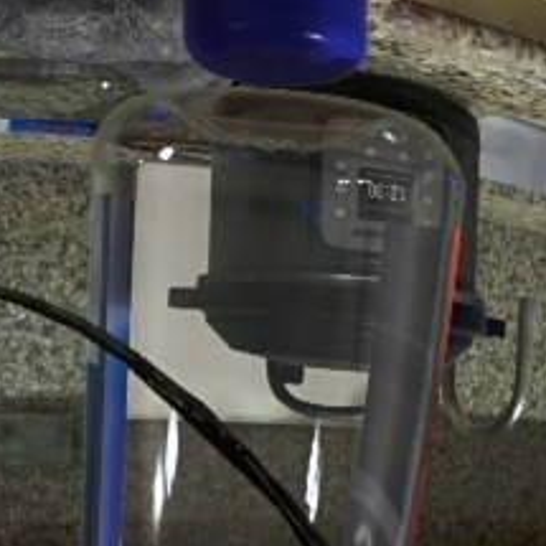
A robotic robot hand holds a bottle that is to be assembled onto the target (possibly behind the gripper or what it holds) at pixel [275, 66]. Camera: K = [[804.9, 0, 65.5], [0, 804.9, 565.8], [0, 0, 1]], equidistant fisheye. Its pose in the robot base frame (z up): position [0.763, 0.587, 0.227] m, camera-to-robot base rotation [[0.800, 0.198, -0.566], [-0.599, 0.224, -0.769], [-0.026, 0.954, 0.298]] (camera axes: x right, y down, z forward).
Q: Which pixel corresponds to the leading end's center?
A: (275, 108)
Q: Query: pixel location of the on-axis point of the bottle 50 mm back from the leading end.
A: (257, 380)
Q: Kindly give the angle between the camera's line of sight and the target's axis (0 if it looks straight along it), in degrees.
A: 71.2 degrees
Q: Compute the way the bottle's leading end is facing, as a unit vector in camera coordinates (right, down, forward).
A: [0.02, -0.90, -0.43]
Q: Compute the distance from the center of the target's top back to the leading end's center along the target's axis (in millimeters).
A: 5.2 mm
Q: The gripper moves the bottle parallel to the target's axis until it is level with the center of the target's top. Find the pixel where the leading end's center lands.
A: (275, 81)
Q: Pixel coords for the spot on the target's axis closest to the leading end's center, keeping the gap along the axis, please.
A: (275, 95)
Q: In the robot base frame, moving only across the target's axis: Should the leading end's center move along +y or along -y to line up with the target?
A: +y
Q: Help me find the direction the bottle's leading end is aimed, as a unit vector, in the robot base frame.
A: [0.08, 0.11, -0.99]
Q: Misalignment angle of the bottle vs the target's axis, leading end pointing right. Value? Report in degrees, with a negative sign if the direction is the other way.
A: 1.8
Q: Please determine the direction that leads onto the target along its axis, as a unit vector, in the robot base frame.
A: [0.00, 0.00, -1.00]
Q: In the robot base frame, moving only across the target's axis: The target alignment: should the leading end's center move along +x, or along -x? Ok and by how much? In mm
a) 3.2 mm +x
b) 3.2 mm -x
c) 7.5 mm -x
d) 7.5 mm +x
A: a
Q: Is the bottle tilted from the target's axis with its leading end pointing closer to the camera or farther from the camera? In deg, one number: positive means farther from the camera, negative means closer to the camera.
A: -7.8
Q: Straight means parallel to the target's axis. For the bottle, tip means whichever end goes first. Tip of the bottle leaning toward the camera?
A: Yes
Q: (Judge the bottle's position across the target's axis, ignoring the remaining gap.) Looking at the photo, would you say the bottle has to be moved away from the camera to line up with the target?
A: No
